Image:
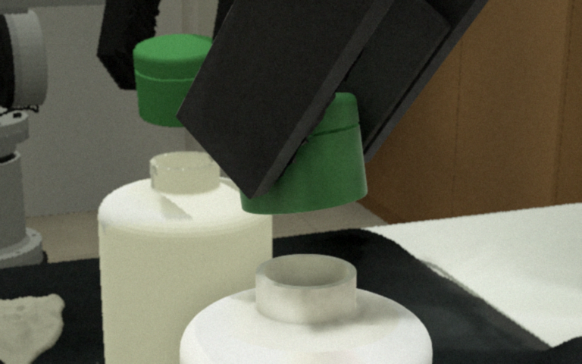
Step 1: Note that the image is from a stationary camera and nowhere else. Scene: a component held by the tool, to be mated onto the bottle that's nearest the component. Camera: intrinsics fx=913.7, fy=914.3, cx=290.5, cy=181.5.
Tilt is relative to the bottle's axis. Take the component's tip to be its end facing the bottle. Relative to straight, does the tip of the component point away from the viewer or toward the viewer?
toward
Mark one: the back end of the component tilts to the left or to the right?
left
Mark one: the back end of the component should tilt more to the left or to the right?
right
